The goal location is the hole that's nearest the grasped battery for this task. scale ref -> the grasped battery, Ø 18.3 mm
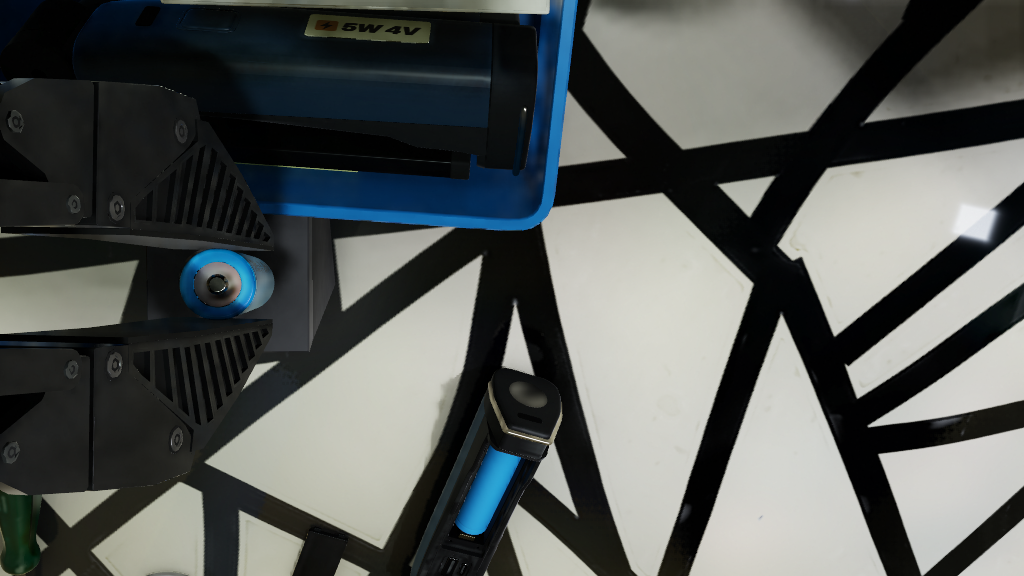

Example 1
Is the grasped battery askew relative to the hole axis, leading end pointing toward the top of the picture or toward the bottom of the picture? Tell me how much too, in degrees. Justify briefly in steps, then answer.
Leading end at [246, 282]
50 mm back along its center line: [226, 283]
If it were straight, that would be at [223, 296]
The difference has a component of 12.1 px toward the top of the picture
At about 3.66 px/mm, that's 12.1 / 3.66 = 3.3 mm
Its rear end leans asin(3.3 / 50) = 4° that way, so its leading end points toward the bottom of the picture
=> Down, 4°

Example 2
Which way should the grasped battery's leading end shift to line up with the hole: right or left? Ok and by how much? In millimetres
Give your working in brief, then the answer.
Leading end at [246, 282], hole at [214, 281]
Gap along the axis ≈ 13.2 mm
Pushed straight in, it lands at [250, 280]
Its miss has a component of 36.0 px right
Scale that way ≈ 3.01 px/mm
Offset = 36.0 / 3.01 = 12.0 mm
=> Left, 12.0 mm

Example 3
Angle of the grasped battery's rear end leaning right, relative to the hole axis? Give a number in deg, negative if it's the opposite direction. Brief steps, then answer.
Leading end at [246, 282]
50 mm back along its center line: [226, 283]
If it were straight, that would be at [223, 296]
The difference has a component of 3.4 px right
At about 3.87 px/mm, that's 3.4 / 3.87 = 0.9 mm
Its rear end leans asin(0.9 / 50) = 1° that way, so its leading end points left
=> 1
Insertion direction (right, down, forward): [-0.21, -0.08, 0.97]
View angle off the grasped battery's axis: 6°
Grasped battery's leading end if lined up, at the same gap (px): [208, 284]
